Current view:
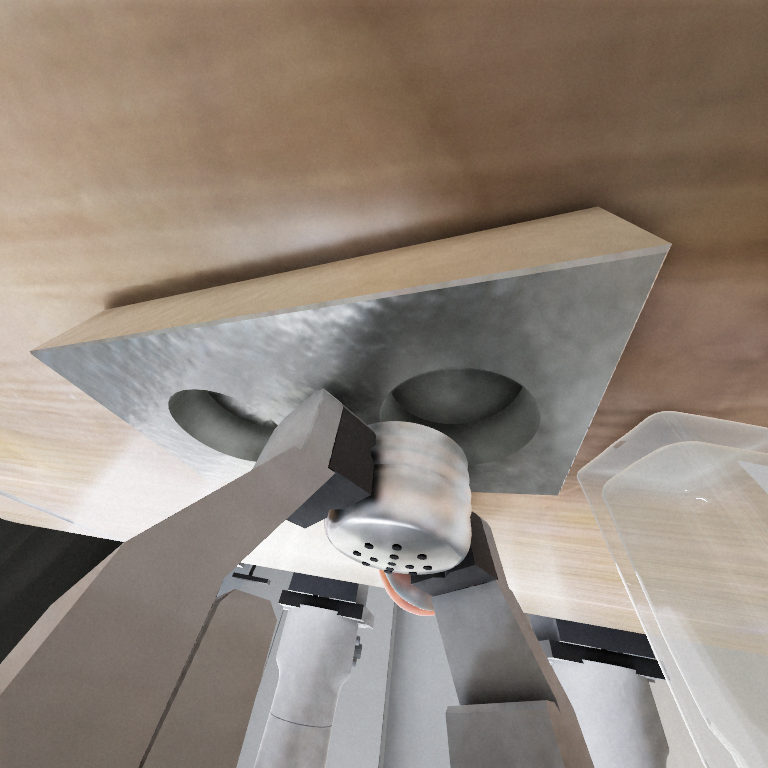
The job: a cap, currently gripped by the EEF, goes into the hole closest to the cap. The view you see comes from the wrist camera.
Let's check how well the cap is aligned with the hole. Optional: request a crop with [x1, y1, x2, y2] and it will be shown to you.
[220, 250, 620, 650]
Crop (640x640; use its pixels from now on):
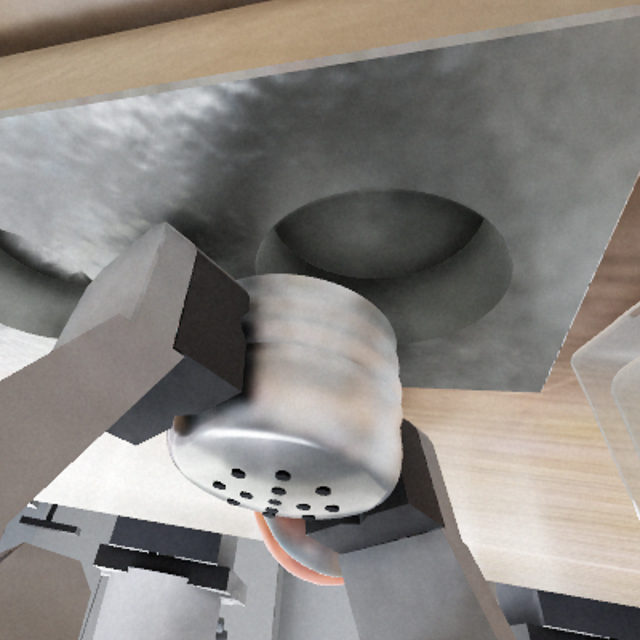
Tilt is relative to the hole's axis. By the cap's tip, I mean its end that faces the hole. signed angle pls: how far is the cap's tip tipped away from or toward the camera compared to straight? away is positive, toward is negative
+5°
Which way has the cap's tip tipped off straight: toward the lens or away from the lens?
Away from the lens, by 5°.
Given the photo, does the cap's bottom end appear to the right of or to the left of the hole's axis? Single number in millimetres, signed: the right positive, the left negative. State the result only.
-11.9
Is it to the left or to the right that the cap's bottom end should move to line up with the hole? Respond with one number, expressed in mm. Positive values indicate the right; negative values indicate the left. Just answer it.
11.9
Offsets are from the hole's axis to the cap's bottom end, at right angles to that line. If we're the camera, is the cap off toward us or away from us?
away from us
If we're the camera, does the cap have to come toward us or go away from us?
toward us
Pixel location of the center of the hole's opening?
(375, 281)
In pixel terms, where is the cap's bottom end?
(291, 343)
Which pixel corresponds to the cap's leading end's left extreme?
(194, 335)
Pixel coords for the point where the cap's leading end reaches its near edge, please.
(287, 274)
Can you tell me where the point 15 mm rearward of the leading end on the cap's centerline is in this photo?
(281, 438)
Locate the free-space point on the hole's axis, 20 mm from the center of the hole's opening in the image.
(383, 436)
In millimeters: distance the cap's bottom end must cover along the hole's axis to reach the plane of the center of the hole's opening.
2.2 mm
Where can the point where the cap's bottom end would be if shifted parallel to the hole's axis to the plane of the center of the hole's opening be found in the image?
(292, 331)
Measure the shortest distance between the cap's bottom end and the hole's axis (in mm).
19.0
